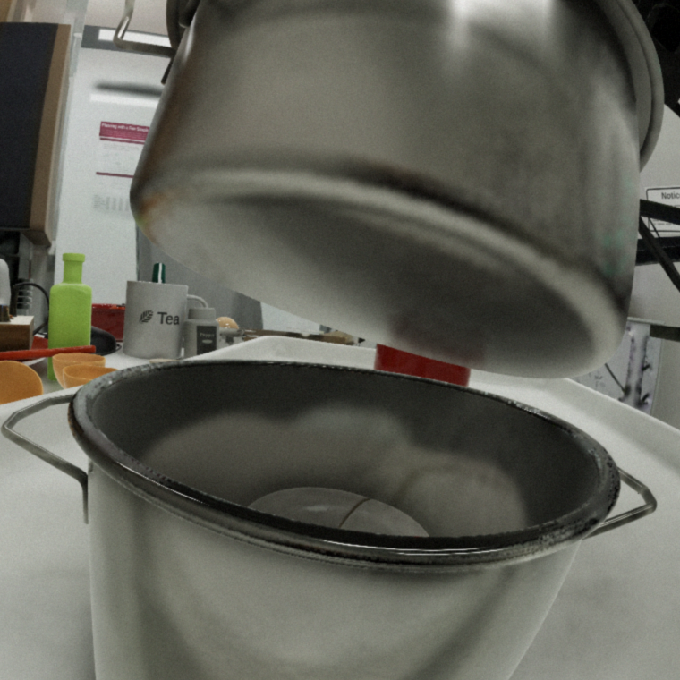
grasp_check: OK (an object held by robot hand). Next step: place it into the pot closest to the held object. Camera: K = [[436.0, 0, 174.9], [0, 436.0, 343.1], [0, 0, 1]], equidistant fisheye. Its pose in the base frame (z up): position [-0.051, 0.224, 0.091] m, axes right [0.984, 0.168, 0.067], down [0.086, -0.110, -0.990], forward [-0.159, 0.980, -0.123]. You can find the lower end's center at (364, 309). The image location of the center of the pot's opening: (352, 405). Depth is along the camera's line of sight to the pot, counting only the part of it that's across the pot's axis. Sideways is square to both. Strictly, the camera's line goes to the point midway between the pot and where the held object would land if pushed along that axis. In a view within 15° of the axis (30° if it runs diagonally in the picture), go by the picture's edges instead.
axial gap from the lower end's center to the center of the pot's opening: 17.0 mm
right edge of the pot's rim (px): (575, 432)
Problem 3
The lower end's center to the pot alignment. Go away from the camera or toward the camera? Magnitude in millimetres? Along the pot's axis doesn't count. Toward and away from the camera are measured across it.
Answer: away, 1.6 mm
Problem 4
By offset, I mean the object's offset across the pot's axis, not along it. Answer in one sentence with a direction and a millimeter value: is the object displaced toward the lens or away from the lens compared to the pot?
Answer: It is displaced 1.6 mm toward the lens.
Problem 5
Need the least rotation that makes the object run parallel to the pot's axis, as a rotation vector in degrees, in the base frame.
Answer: [8, -14, 0]
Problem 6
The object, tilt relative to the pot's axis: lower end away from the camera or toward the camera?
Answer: toward
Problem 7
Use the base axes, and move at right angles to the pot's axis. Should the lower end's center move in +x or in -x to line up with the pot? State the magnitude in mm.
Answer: +x, 0.3 mm
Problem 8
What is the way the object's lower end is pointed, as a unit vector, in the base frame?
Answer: [-0.24, -0.14, -0.96]
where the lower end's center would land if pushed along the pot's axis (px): (352, 407)
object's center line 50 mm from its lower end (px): (412, 81)
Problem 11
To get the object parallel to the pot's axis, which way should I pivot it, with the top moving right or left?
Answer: left
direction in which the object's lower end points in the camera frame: [-0.32, 0.95, 0.02]
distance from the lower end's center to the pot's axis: 1.6 mm
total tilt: 16°
